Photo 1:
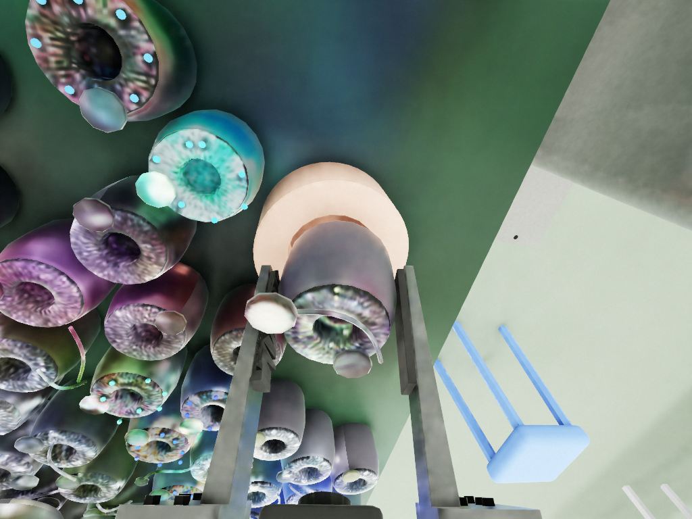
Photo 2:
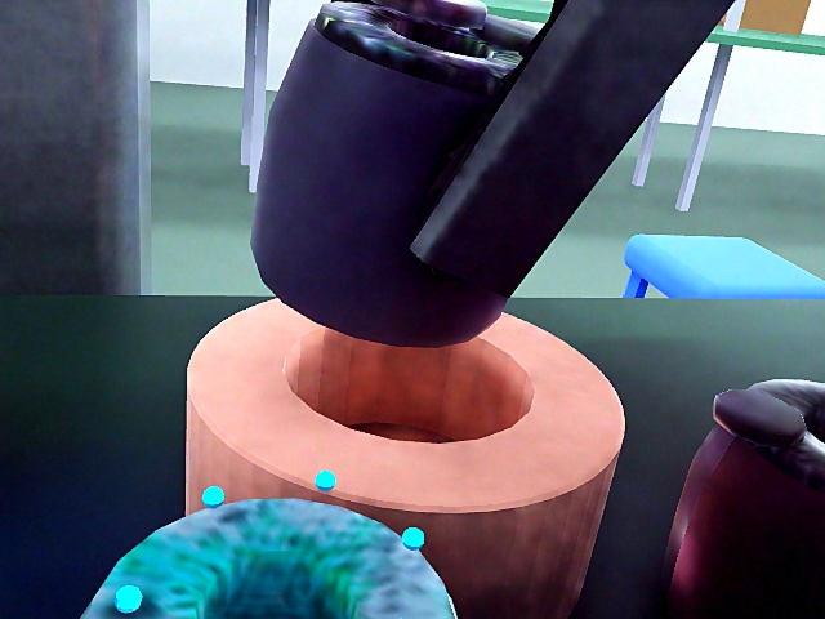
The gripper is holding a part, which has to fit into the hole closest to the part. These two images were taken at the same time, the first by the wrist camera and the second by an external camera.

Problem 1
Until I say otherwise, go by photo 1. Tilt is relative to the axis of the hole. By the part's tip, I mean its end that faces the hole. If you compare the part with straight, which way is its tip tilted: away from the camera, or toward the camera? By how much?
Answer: Toward the camera, 3 degrees
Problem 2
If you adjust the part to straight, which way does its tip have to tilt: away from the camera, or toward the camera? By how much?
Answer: Away from the camera, 3 degrees
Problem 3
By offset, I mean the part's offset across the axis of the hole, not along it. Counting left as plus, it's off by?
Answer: -2.7 mm
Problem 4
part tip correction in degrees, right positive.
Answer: -8
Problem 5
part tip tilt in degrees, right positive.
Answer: 8
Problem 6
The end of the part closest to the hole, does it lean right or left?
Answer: It leans right.
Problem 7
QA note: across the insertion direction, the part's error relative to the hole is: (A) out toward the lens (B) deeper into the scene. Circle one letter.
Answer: A
